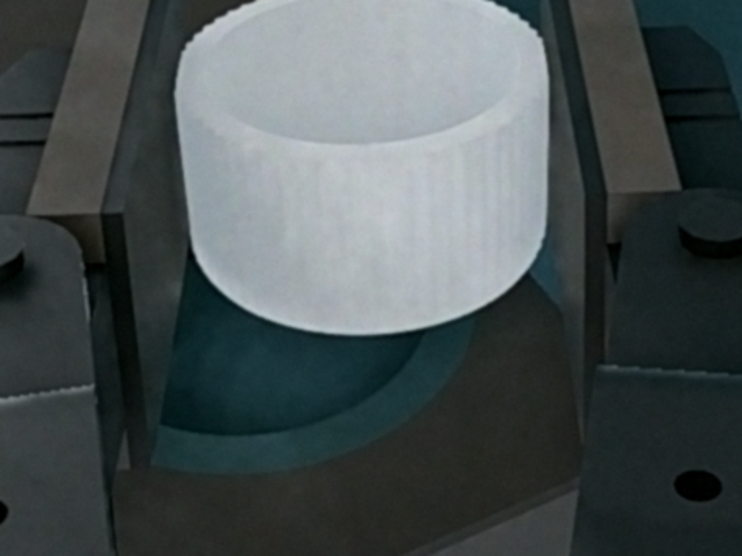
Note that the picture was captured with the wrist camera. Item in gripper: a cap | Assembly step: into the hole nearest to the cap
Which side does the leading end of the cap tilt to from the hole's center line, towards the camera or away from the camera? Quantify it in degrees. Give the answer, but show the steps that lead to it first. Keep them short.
If it were straight, the cap would be seen about 47° from end-on
It's seen about 57° from end-on
Its back end leans 57 - 47 = 10° away from the camera, so its leading end points towards the camera
=> 10° towards

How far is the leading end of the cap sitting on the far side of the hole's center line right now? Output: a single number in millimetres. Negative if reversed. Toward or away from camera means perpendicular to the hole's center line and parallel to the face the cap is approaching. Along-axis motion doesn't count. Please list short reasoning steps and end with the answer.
Leading end at (369, 239), hole at (246, 293)
Gap along the axis ≈ 9.3 mm
Pushed straight in, it lands at (369, 314)
Its miss has a component of 25.7 px towards the camera
Scale that way ≈ 7.94 px/mm
Offset = 25.7 / 7.94 = 3.2 mm
=> -3.2

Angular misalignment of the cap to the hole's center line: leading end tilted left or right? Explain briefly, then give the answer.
Leading end at (369, 239)
10 mm back along its center line: (365, 140)
If it were straight, that would be at (369, 152)
The difference has a component of 3.4 px left
At about 11.82 px/mm, that's 3.4 / 11.82 = 0.3 mm
Its back end leans asin(0.3 / 10) = 2° that way, so its leading end points right
=> Right

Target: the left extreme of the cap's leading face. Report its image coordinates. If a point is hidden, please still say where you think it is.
(194, 249)

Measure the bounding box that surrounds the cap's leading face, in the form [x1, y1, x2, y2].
[194, 148, 543, 343]

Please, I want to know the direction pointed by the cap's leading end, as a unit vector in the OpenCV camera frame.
[0.02, 0.90, 0.44]

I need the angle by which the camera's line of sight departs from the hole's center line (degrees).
45

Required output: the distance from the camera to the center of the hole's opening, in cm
19.2 cm
